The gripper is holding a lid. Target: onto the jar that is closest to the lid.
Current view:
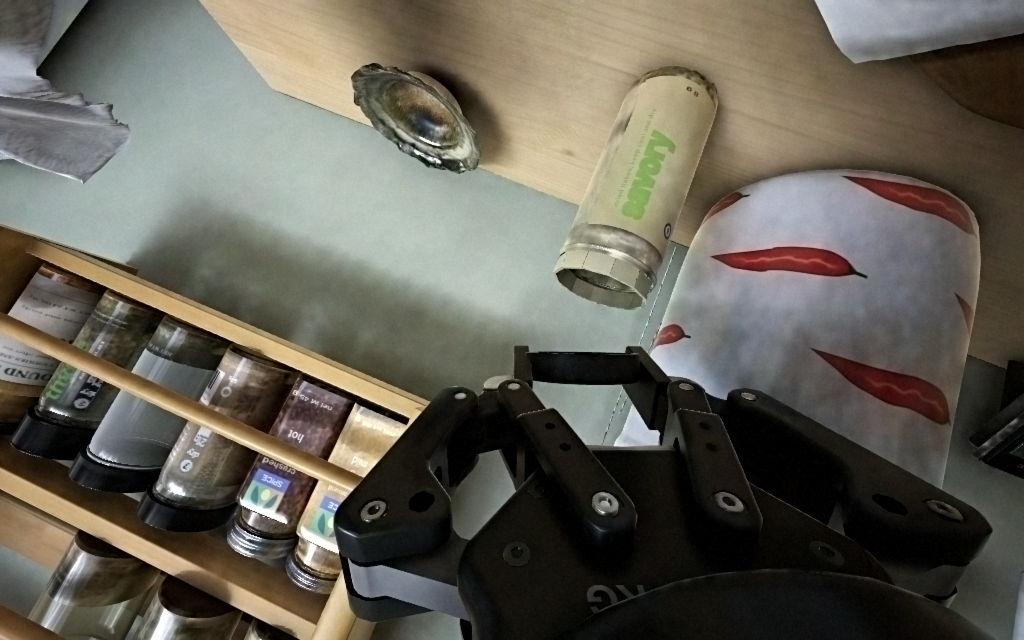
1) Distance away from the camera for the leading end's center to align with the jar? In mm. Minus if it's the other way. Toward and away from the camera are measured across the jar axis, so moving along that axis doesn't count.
-2.0

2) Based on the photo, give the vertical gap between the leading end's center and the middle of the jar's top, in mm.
29.9

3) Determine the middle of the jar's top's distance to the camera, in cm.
16.7 cm

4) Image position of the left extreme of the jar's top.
[553, 274]

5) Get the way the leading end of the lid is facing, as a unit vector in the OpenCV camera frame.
[0.01, -1.00, 0.07]

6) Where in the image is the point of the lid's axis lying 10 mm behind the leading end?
[580, 375]

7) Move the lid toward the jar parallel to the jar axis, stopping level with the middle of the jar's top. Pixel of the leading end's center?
[603, 293]

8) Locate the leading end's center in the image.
[580, 352]

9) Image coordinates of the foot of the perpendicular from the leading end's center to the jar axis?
[574, 349]

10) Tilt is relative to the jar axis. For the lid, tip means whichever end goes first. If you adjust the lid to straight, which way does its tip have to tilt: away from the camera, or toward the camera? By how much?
Away from the camera, 9.0 degrees

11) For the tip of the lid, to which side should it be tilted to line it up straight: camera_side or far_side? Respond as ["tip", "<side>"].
["tip", "far_side"]

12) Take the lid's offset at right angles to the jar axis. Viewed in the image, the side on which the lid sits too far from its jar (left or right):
Right

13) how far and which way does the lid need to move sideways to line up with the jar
3.0 mm left

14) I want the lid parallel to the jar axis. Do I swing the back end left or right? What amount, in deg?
20.7 degrees left

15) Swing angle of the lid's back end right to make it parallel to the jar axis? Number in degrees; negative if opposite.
-20.7

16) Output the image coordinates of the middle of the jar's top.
[597, 289]

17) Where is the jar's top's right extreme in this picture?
[645, 306]

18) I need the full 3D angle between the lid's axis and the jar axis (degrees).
22.5
